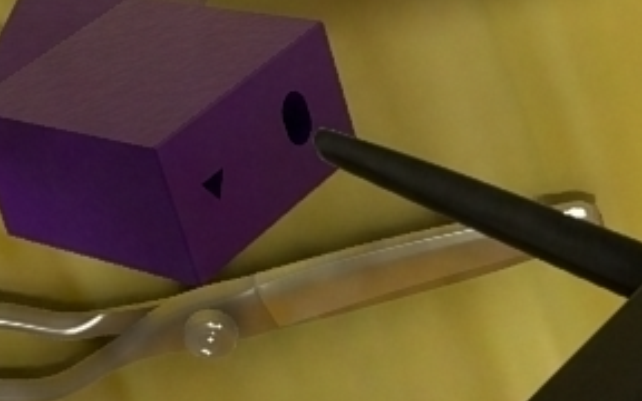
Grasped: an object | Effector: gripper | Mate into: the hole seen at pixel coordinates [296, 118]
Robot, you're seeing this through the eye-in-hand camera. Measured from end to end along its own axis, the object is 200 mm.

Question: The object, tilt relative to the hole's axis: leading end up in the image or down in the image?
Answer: Up

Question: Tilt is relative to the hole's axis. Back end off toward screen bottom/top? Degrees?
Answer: Toward screen bottom, 7°

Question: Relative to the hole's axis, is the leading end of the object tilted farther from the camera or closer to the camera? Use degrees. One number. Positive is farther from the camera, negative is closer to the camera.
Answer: 7

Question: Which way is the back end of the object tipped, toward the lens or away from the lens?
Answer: Toward the lens

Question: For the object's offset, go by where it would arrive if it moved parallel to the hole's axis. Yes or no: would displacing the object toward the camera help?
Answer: No

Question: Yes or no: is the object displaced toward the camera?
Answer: Yes
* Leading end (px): (317, 142)
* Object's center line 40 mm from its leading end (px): (576, 245)
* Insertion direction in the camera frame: [-0.76, -0.04, 0.65]
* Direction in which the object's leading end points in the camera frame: [-0.65, -0.14, 0.75]
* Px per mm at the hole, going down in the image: 7.9
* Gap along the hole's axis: 20 mm
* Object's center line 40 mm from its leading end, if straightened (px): (617, 197)
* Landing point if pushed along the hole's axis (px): (196, 119)
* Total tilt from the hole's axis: 10 deg
